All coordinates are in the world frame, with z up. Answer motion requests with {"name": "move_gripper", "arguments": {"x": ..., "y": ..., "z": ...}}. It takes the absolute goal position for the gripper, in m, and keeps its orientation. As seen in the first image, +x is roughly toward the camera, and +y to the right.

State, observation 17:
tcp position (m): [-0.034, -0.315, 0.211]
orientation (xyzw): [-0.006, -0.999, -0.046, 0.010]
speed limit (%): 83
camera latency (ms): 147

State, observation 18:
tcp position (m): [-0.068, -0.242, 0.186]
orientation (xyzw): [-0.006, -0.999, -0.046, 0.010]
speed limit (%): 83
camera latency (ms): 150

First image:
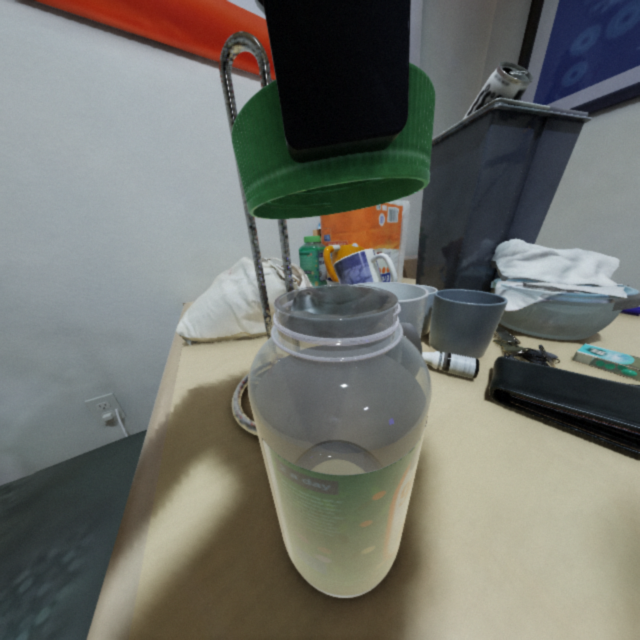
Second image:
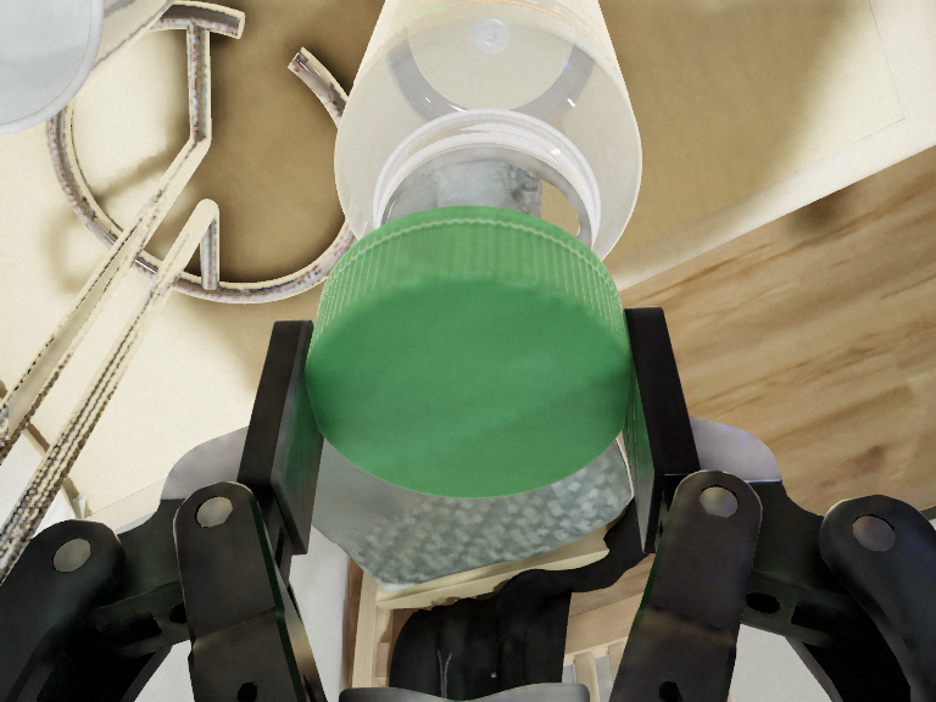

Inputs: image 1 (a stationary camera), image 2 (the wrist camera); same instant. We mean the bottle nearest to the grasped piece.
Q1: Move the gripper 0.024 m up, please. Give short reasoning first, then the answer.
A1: Now at [-0.068, -0.242, 0.186]
Move by [0.000, 0.000, 0.024]
x: -0.068 + 0.000 = -0.068
y: -0.242 + 0.000 = -0.242
z: 0.186 + 0.024 = 0.210
Answer: {"name": "move_gripper", "arguments": {"x": -0.068, "y": -0.242, "z": 0.210}}
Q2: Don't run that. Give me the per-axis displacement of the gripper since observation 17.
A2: [-0.034, 0.073, -0.025]
